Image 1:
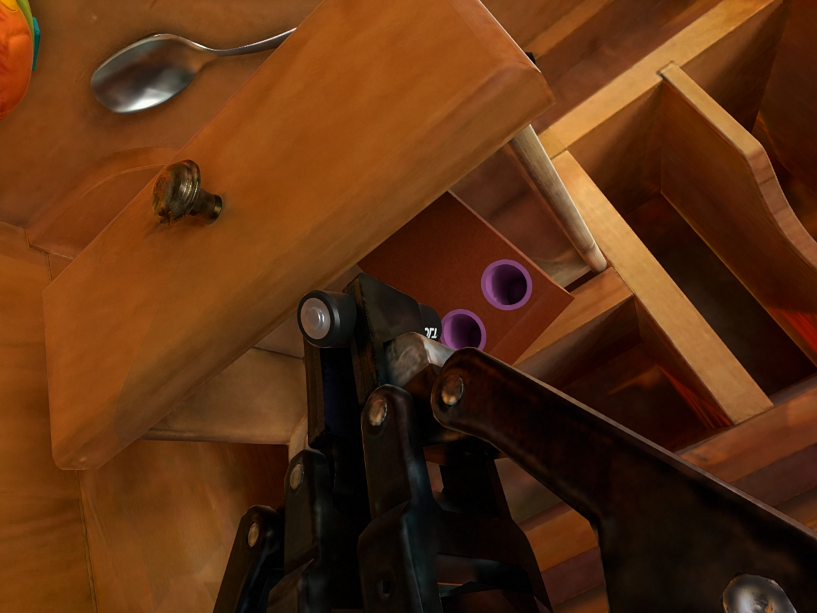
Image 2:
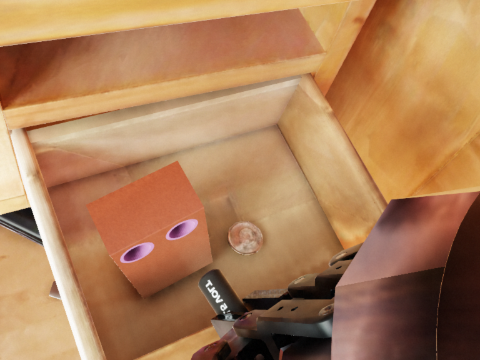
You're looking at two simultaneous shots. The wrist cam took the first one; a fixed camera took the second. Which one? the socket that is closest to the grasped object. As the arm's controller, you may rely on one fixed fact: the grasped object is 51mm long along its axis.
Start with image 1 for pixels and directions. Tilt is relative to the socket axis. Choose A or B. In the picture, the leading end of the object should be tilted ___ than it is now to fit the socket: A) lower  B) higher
A

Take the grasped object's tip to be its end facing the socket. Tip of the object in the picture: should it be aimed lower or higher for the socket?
lower

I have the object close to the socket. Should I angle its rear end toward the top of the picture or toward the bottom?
Top
